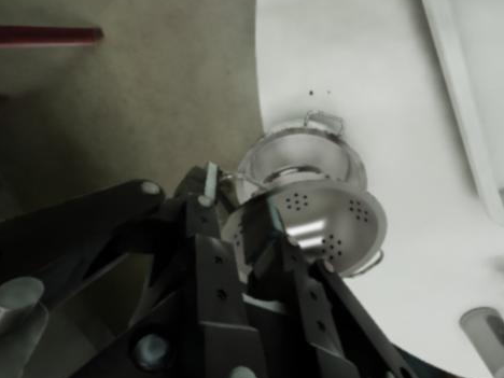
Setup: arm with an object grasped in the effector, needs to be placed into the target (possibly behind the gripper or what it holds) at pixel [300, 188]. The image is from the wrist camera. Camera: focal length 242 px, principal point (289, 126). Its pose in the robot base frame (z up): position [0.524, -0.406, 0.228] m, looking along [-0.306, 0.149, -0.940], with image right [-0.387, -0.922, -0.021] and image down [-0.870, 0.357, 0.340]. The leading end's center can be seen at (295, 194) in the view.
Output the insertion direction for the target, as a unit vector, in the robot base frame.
[0.00, 0.00, -1.00]
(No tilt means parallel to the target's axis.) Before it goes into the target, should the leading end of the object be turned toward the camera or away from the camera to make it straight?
away
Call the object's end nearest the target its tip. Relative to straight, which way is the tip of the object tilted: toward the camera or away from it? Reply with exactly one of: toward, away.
toward
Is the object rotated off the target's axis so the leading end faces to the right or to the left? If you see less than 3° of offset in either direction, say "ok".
Left
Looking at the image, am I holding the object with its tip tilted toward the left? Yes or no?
Yes
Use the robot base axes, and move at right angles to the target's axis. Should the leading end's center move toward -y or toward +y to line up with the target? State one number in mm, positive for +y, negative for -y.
-4
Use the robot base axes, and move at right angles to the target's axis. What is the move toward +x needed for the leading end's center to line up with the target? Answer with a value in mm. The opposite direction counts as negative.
-1
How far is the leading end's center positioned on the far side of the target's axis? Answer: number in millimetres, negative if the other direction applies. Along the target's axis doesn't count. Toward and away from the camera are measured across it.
0
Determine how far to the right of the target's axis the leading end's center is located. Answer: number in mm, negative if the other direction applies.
-4
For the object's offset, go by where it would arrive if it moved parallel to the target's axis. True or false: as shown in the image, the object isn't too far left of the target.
False
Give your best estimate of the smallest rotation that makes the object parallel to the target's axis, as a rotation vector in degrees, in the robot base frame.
[-4, 12, 0]
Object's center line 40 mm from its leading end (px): (305, 244)
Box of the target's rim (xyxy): [241, 134, 360, 234]
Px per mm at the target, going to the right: 1.3
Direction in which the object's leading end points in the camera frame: [-0.12, -0.49, 0.87]
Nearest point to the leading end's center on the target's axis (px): (301, 194)
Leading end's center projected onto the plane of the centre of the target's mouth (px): (295, 188)
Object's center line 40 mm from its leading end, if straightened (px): (296, 236)
